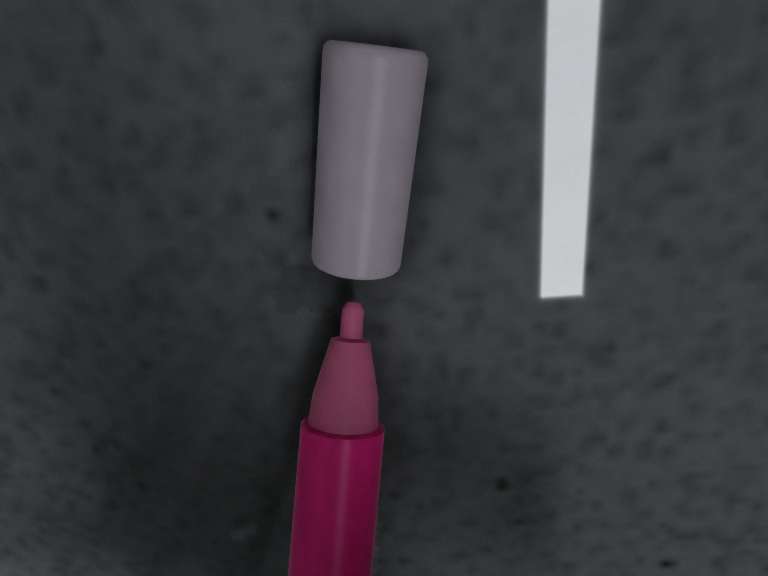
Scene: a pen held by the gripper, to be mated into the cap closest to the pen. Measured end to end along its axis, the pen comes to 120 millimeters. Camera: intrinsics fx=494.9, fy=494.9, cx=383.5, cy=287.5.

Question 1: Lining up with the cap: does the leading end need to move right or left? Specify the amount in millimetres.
0 mm
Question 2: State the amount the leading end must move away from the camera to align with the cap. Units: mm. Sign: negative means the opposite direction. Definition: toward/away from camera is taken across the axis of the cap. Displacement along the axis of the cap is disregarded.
+2
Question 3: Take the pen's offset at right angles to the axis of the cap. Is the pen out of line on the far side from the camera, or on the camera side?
On the camera side, 2 mm.
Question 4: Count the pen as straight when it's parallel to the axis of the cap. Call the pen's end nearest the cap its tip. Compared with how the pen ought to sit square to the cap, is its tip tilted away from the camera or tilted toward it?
Away from the camera
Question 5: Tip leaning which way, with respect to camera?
Away from the camera.
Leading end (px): (353, 302)
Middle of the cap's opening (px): (356, 261)
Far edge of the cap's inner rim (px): (357, 247)
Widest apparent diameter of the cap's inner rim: 79 px
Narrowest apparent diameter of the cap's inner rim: 30 px
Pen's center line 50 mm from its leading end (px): (330, 567)
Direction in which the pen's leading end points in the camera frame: [0.09, -1.00, -0.03]
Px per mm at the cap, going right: 5.5
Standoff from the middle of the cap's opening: 7 mm
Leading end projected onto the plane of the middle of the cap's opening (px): (357, 266)
